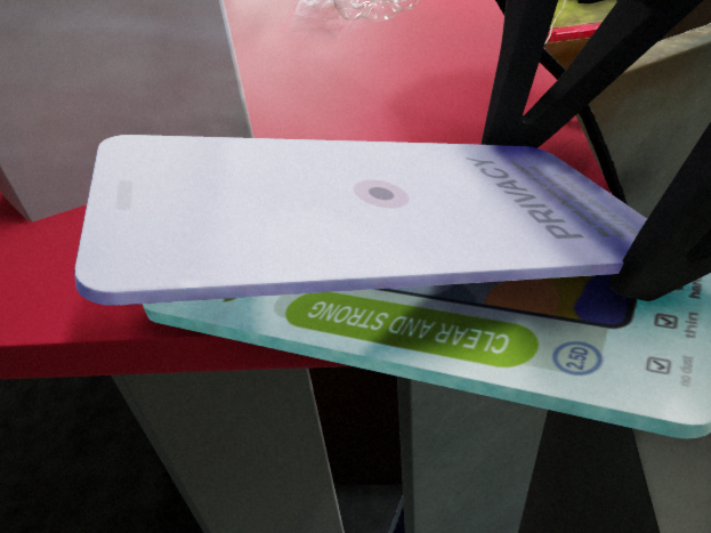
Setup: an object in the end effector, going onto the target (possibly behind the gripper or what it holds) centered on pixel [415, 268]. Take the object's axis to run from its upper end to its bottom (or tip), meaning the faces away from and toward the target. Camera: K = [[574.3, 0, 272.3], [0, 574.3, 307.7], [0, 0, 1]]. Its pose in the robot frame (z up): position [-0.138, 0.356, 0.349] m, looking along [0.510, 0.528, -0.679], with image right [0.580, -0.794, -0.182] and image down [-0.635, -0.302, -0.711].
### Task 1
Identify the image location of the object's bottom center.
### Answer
(378, 207)
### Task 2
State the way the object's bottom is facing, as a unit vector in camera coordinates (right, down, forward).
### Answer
[-0.13, 0.76, 0.64]
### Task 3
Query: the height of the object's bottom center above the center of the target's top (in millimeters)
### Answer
27.5 mm
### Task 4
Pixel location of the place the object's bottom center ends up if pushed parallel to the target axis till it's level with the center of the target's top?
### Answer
(384, 285)
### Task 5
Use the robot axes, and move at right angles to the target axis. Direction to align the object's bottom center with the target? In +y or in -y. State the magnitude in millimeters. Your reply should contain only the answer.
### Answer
-y, 4.9 mm
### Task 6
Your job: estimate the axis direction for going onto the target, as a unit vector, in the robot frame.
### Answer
[0.00, 0.00, -1.00]
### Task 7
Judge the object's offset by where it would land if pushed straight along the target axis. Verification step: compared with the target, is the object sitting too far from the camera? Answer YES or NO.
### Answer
NO
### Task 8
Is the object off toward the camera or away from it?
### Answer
toward
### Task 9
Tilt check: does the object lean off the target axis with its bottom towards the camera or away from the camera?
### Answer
Towards
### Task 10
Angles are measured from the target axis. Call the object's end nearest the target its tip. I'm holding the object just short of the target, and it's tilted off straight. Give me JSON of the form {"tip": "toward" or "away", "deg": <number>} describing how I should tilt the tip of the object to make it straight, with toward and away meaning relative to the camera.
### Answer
{"tip": "away", "deg": 6}
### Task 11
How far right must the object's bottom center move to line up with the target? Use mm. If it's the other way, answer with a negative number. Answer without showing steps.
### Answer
+9.2
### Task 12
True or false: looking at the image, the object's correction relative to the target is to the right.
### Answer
True
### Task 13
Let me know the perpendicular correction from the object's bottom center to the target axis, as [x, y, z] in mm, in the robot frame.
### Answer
[10.3, -4.9, 0.0]
